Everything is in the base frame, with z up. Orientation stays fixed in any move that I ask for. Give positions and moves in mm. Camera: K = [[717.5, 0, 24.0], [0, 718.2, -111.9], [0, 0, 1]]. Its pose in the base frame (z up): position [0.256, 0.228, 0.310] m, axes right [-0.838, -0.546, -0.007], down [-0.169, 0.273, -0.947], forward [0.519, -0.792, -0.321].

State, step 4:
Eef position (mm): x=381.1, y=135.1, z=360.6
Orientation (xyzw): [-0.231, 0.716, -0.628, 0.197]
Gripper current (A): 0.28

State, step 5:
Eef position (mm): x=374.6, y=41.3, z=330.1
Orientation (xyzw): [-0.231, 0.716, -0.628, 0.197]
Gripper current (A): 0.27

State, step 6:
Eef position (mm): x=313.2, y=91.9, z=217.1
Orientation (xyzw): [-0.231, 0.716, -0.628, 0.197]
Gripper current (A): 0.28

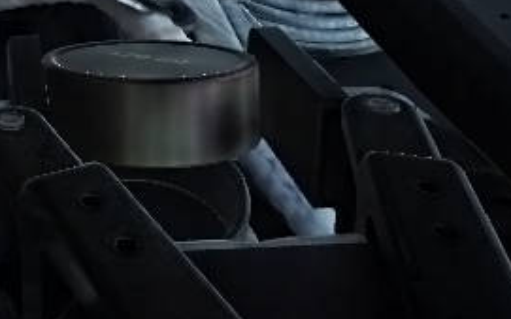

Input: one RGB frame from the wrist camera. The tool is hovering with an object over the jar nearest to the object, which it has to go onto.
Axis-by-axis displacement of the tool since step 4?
x=-67.9, y=-43.2, z=-143.5
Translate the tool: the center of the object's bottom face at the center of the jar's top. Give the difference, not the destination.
x=-0.2, y=-0.2, z=-13.9
